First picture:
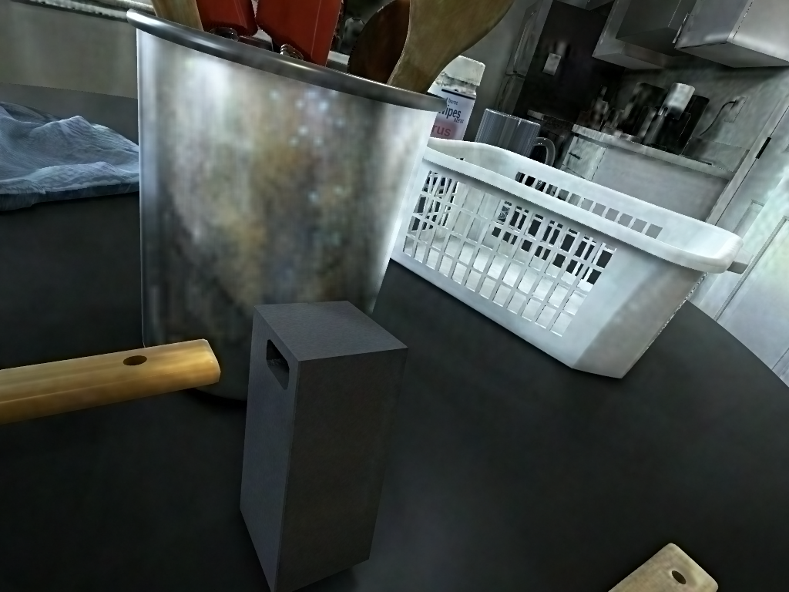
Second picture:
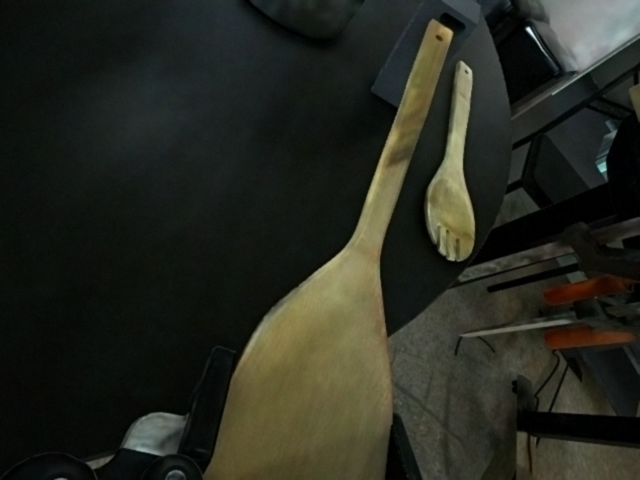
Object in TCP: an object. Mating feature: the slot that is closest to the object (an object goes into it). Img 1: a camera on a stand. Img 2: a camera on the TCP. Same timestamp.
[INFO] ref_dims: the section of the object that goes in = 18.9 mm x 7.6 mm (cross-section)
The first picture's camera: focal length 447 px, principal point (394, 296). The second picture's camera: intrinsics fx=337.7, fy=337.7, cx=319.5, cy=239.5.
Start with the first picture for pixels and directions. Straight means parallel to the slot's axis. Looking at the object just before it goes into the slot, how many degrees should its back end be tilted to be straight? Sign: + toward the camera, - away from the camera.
+2°
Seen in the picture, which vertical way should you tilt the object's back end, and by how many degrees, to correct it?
Up, 3°
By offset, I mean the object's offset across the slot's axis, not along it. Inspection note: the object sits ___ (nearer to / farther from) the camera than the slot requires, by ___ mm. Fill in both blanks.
Farther from, 6 mm
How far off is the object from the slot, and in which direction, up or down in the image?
4 mm up
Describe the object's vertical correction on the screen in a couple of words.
Move it down
